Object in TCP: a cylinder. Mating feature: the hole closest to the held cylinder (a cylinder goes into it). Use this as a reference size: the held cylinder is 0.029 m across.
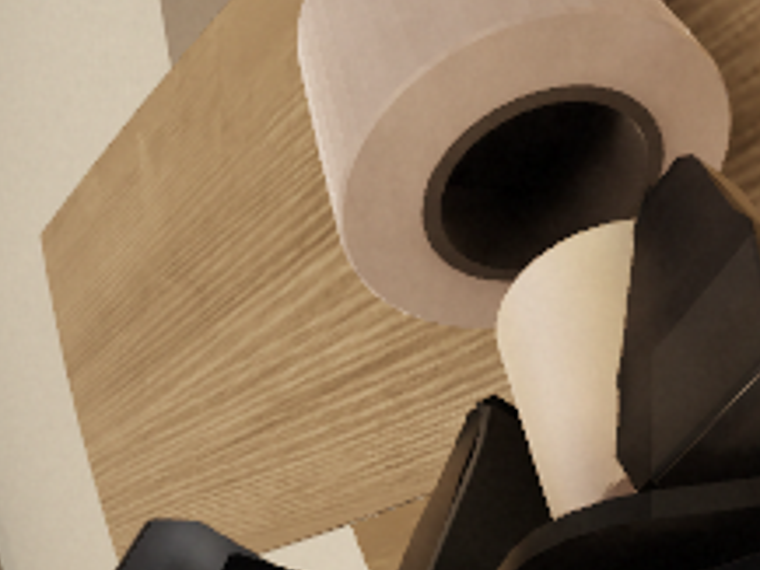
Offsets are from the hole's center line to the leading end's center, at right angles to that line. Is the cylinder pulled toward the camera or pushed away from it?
pushed

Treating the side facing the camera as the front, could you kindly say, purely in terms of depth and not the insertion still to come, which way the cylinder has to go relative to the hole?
Toward the front

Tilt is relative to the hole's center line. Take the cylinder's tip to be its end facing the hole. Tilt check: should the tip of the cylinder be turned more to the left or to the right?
left

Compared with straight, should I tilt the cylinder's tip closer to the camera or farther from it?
Closer to the camera.
